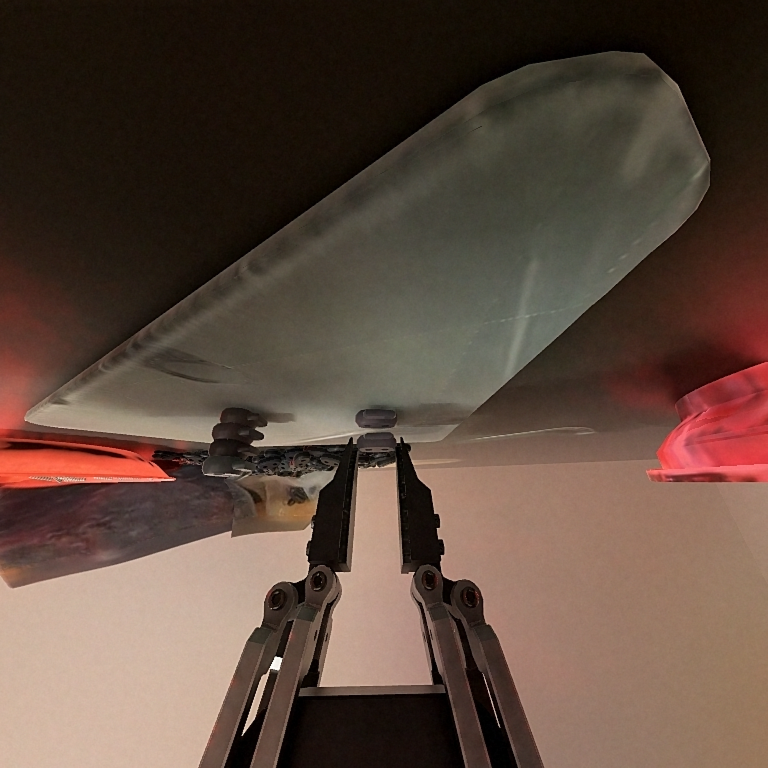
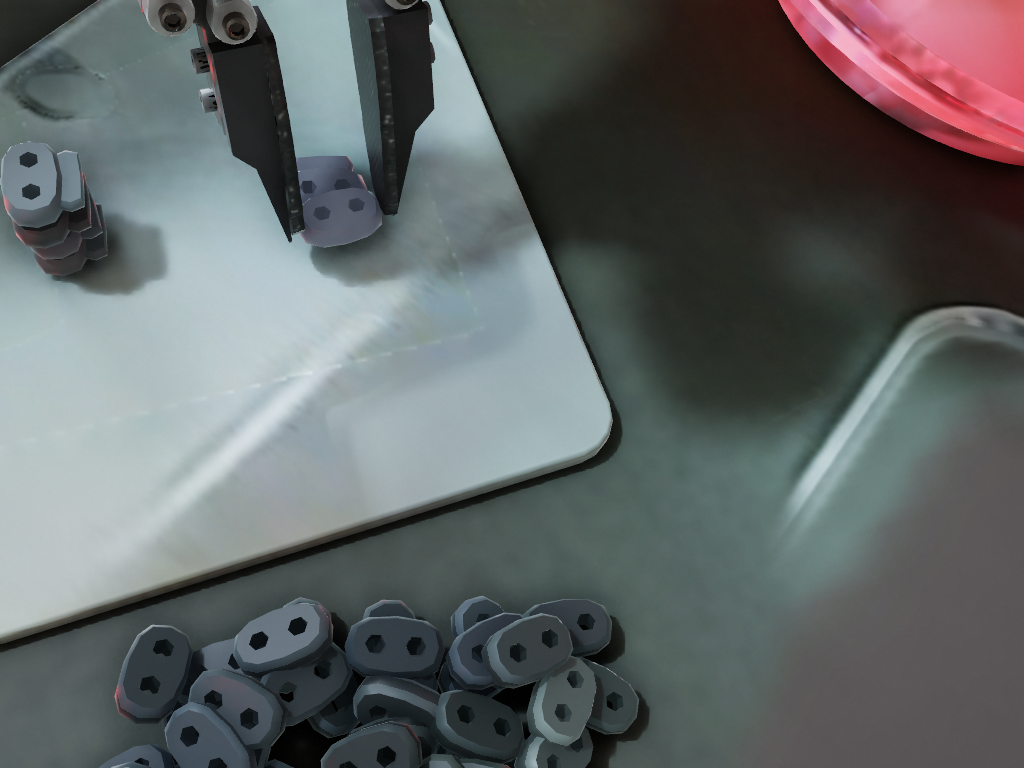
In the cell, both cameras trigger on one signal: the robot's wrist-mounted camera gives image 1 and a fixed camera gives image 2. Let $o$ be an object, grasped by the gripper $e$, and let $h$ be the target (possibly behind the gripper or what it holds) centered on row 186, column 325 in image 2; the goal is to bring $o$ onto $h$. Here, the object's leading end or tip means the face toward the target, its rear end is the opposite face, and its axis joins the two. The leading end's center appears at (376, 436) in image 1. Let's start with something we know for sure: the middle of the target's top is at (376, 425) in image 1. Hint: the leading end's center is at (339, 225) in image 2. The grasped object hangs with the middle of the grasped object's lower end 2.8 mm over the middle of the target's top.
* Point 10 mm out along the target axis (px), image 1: (377, 445)
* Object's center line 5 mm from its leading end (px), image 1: (376, 445)
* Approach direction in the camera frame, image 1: [-0.03, -0.92, 0.40]
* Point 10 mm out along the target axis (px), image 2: (325, 164)
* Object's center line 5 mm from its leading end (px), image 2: (339, 214)
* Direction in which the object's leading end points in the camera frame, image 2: [-0.11, 0.47, 0.87]
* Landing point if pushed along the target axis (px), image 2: (339, 231)
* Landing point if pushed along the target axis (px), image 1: (376, 431)

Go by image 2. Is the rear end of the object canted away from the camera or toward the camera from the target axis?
Away

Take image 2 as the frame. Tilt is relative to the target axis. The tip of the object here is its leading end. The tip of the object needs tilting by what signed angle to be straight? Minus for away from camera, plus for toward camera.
-4°

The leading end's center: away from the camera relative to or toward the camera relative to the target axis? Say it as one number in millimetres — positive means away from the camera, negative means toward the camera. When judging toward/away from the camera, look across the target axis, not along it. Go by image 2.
-14

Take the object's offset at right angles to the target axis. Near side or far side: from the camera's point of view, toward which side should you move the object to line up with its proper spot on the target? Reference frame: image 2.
Far side

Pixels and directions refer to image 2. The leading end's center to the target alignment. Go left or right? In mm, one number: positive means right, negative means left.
-4

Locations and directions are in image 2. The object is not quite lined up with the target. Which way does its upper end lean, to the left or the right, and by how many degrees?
To the left, 2°
